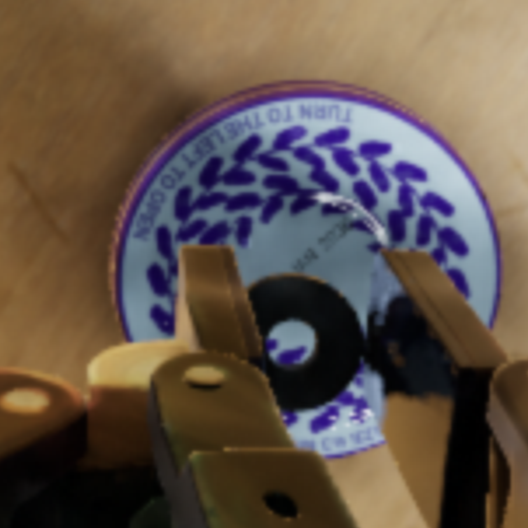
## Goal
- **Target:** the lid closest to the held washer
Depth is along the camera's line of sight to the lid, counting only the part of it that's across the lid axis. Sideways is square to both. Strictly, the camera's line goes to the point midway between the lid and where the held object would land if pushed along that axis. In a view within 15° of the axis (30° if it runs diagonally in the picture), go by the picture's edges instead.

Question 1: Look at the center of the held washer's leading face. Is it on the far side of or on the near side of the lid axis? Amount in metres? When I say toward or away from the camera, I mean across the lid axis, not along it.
Near side, 0.004 m
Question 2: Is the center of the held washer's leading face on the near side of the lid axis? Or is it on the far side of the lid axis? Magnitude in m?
Near side, 0.004 m
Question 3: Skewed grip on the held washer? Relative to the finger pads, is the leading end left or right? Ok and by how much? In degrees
Can't tell exactly from this view: probably between 20° left and 27° right. I'd look again from closer, or from another side.
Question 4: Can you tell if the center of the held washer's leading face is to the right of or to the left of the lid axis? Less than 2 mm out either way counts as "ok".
Left
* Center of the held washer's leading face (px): (289, 340)
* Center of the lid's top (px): (304, 279)
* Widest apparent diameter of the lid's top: 302 px
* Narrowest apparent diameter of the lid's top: 286 px
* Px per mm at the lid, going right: 6.0
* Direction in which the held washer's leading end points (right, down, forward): [0.01, -0.19, 0.98]
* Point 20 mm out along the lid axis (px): (320, 314)
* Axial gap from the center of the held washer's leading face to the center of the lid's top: 0.038 m
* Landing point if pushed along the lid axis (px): (263, 267)
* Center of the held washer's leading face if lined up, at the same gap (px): (339, 353)
